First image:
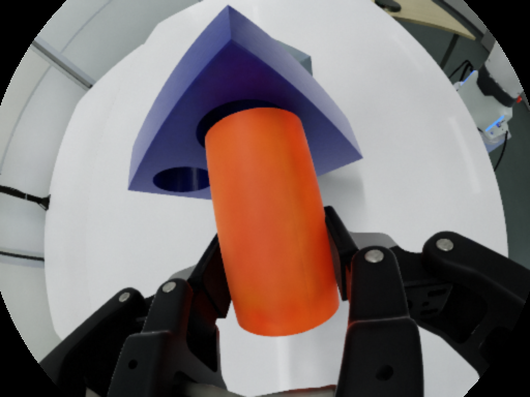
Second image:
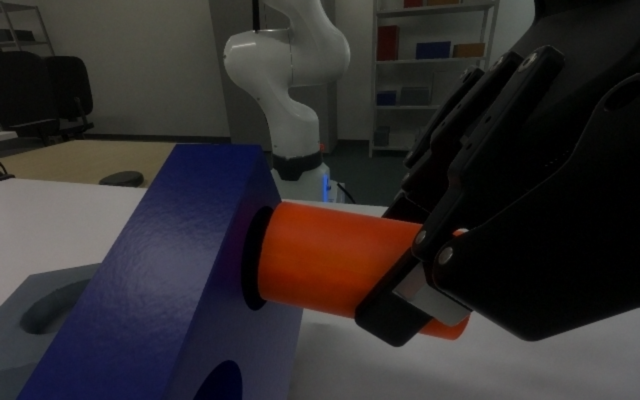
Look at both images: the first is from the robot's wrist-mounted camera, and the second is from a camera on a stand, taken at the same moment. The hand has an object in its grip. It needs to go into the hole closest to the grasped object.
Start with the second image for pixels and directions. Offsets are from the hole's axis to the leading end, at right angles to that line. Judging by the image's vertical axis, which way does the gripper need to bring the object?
Down
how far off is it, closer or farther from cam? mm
farther, 3.2 mm
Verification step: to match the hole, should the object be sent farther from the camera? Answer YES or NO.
NO
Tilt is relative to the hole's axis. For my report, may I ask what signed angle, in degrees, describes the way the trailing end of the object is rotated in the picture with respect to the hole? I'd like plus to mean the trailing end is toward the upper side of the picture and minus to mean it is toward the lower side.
-6°
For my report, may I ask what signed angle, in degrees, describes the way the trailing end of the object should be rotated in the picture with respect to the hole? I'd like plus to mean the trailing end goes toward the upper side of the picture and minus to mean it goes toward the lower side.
+6°
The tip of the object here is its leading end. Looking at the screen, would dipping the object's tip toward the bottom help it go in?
Yes
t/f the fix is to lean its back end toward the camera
true
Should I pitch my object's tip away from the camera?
Yes.
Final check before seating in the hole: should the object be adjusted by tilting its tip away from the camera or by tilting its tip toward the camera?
It should be adjusted by tilting its tip 4° away from the camera.
